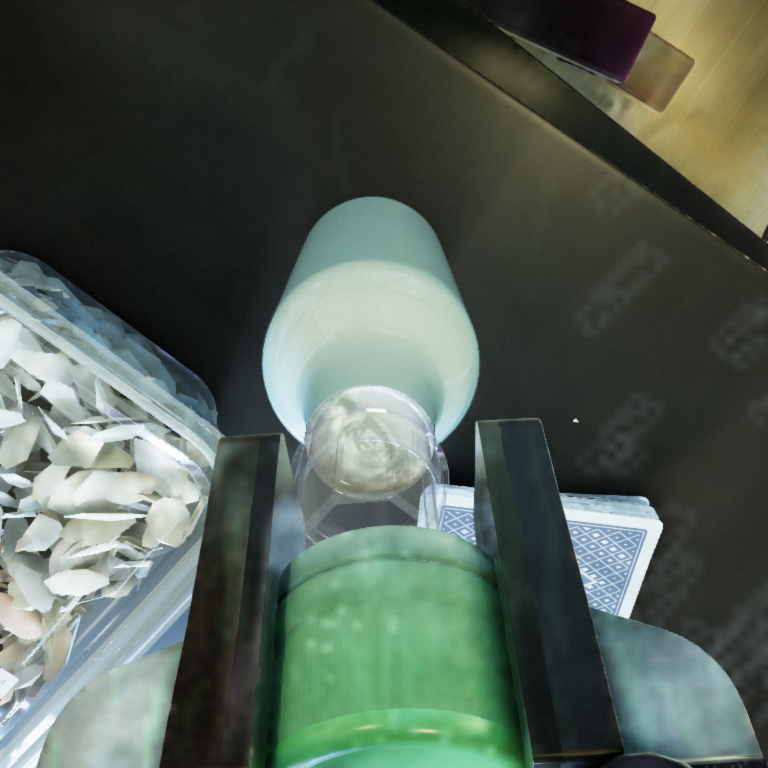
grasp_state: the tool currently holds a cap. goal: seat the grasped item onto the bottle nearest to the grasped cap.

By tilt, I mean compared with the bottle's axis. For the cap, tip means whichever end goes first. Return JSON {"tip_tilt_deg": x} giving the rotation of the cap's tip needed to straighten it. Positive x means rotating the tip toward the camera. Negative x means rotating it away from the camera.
{"tip_tilt_deg": -16.8}
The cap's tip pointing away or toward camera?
toward
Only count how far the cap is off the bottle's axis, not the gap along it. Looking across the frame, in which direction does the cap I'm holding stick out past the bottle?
To the right.
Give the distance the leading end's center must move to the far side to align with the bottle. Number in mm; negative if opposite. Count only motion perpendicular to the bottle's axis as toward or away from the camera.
+5.3
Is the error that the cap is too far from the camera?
No
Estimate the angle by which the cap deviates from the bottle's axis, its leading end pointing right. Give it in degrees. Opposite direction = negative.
-1.2
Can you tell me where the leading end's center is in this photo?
(390, 596)
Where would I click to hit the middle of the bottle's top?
(368, 555)
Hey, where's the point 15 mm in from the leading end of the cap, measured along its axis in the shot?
(396, 732)
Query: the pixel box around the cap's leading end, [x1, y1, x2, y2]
[275, 523, 504, 656]
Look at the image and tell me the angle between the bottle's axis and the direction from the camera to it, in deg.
36.6°
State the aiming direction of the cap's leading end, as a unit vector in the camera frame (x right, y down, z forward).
[-0.03, -0.64, 0.77]
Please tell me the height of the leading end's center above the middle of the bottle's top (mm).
14.7 mm
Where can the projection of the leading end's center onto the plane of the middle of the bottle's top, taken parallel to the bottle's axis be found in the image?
(387, 521)
